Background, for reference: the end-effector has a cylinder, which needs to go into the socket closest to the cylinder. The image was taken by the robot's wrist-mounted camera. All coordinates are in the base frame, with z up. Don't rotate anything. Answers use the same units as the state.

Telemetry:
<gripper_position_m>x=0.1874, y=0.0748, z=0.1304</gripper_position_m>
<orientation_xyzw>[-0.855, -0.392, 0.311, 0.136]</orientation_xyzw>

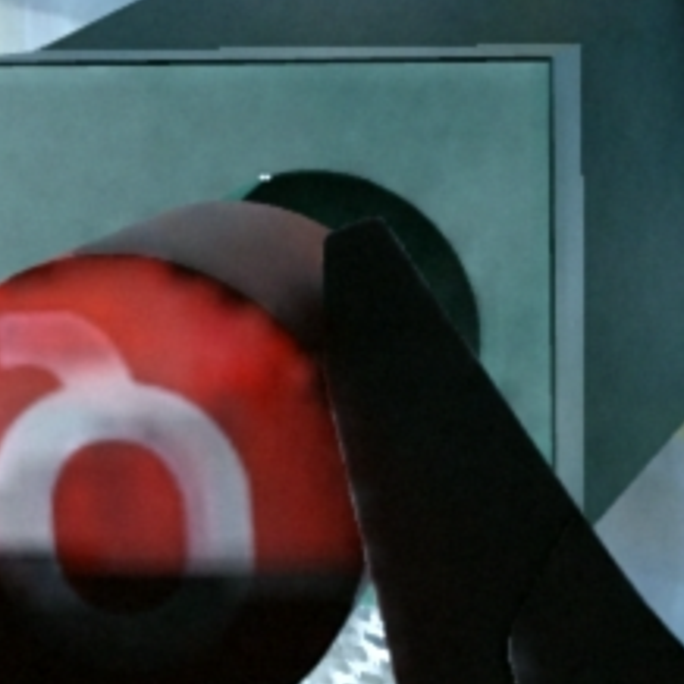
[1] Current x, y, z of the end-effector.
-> x=0.1874, y=0.0748, z=0.1304

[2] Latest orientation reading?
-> [-0.855, -0.392, 0.311, 0.136]
